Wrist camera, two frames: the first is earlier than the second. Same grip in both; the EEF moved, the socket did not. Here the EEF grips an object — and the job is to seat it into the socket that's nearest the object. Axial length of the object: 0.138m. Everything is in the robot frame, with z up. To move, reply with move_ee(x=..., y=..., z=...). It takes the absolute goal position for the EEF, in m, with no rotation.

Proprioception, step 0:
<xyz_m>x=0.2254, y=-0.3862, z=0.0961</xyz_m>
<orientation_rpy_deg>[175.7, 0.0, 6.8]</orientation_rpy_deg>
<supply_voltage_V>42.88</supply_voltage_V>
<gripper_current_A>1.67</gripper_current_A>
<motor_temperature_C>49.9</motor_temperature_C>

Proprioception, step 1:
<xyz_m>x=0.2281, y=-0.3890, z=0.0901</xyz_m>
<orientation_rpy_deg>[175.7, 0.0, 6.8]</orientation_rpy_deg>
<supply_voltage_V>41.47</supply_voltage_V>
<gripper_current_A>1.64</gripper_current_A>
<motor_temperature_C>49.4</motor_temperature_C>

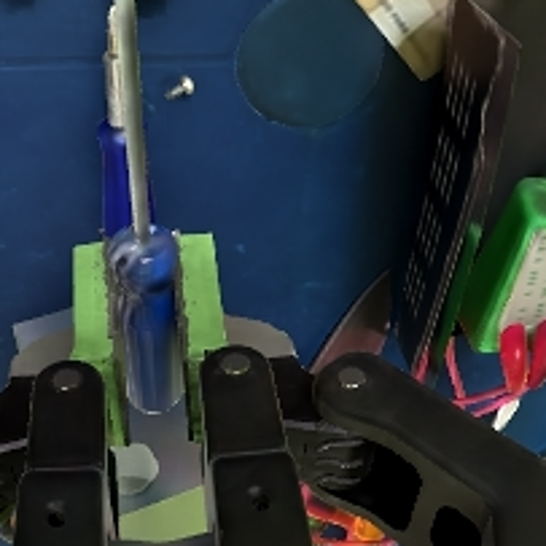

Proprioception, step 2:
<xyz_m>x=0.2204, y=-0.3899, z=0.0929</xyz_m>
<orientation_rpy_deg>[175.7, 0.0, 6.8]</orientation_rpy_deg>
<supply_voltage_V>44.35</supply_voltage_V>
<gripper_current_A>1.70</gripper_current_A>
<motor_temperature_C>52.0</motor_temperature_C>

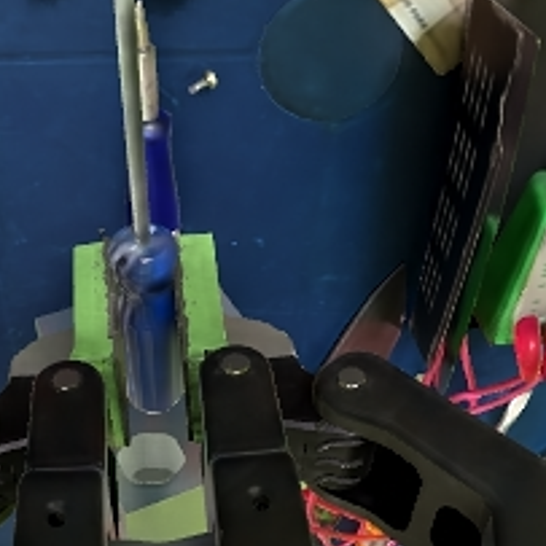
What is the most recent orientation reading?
[175.7, 0.0, 6.8]

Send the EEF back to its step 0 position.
move_ee(x=0.2254, y=-0.3862, z=0.0961)

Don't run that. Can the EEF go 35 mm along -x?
move_ee(x=0.1854, y=-0.3899, z=0.0929)
